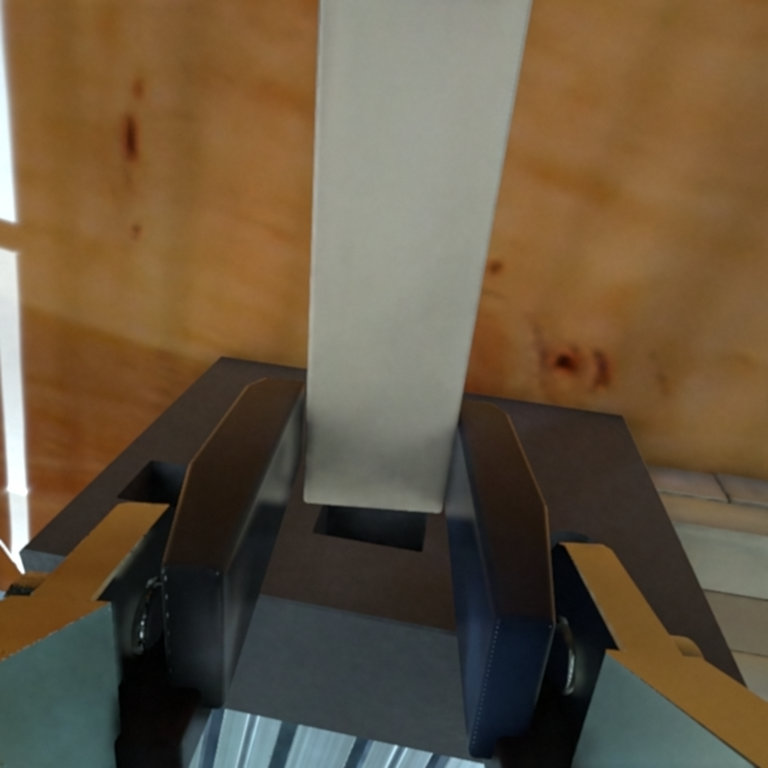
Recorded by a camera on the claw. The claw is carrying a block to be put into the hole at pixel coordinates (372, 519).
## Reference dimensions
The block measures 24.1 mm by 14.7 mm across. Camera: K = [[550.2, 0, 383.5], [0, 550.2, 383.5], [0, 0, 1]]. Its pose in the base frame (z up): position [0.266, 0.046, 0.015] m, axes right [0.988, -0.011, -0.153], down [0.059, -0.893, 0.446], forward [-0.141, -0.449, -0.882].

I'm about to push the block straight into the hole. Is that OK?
No. Twist the block 8 deg clockwise, as seen from its rear end. Move the block 0.5 mm right and 17.1 mm farther from the camera. Then push it straight in.
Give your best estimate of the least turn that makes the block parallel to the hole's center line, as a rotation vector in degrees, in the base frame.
[0, 0, 0]
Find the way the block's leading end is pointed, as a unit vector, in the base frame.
[-0.10, -0.99, 0.00]
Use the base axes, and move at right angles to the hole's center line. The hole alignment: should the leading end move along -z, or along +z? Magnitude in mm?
17.0 mm -z
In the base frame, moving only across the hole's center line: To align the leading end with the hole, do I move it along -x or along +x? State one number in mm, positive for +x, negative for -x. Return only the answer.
-1.3
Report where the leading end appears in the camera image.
x=373, y=483
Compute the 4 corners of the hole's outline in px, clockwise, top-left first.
x=328, y=490, x=428, y=507, x=422, y=552, x=311, y=533
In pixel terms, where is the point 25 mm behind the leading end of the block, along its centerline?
x=386, y=361
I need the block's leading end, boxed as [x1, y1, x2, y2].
[303, 455, 441, 514]
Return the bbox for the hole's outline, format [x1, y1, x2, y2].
[311, 490, 428, 552]
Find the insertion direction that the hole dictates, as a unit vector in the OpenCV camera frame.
[-0.09, 0.88, 0.46]
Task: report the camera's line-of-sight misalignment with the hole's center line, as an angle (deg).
49
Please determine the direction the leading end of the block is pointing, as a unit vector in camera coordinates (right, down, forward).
[-0.09, 0.88, 0.46]
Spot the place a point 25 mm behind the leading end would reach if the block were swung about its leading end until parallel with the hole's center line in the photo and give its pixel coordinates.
x=385, y=361
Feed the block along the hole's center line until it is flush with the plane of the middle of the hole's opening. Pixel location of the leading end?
x=365, y=575
